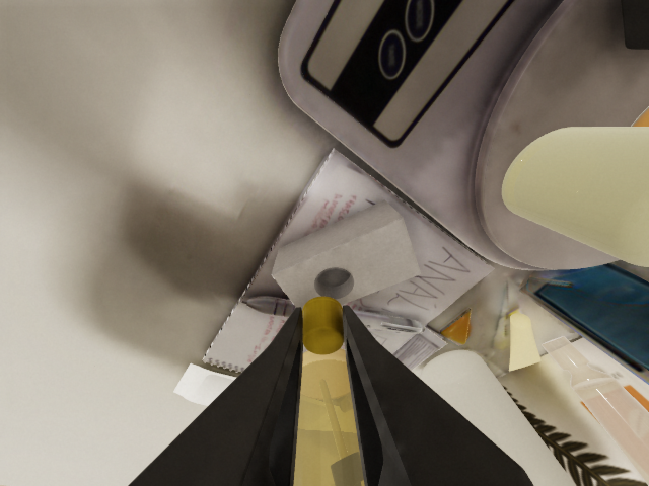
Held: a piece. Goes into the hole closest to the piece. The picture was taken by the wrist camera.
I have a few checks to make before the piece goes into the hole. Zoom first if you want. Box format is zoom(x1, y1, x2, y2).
zoom(260, 220, 380, 340)
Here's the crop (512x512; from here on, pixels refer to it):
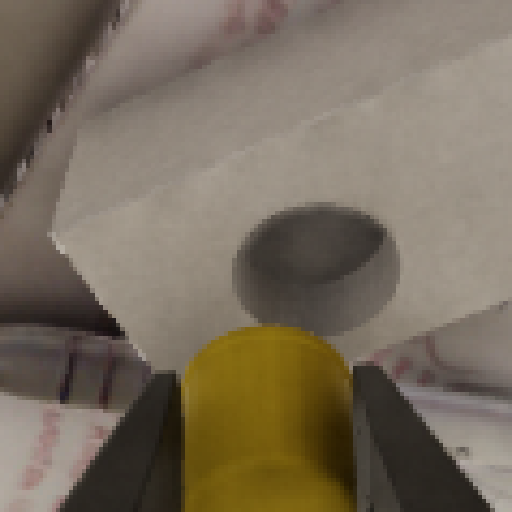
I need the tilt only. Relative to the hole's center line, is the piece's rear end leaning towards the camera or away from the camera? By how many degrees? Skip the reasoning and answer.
1 degree towards
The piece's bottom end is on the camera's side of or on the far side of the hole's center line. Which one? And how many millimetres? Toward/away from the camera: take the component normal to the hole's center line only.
6.9 mm to the far side
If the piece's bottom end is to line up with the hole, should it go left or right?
right
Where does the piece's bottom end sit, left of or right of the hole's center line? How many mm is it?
7.8 mm left
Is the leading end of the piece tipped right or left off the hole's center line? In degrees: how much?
1 degree right
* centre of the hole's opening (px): (316, 273)
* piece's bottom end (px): (267, 390)
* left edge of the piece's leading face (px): (181, 396)
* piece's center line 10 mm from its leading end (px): (269, 454)
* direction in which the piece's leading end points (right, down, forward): [-0.03, -0.46, 0.89]
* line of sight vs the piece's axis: 46 degrees
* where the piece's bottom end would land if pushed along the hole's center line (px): (263, 317)
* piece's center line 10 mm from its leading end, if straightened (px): (270, 455)
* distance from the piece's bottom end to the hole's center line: 10.5 mm
